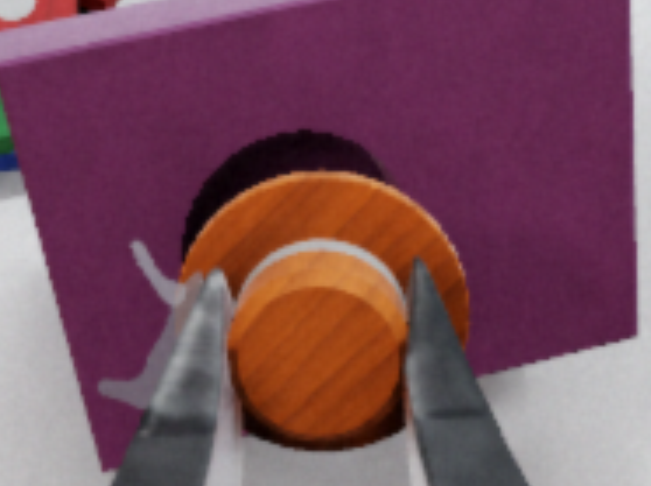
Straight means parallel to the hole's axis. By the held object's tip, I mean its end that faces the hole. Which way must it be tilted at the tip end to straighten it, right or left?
left
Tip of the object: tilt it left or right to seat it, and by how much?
Left by 15.7°
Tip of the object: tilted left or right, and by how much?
Right by 15.7°
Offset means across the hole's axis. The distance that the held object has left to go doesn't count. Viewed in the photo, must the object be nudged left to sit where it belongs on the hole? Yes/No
No
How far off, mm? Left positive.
6 mm
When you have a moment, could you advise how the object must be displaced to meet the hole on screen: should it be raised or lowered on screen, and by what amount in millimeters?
Lowered, 5 mm
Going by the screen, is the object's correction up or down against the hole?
The correction is down on the screen.
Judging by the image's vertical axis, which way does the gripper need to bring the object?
Down
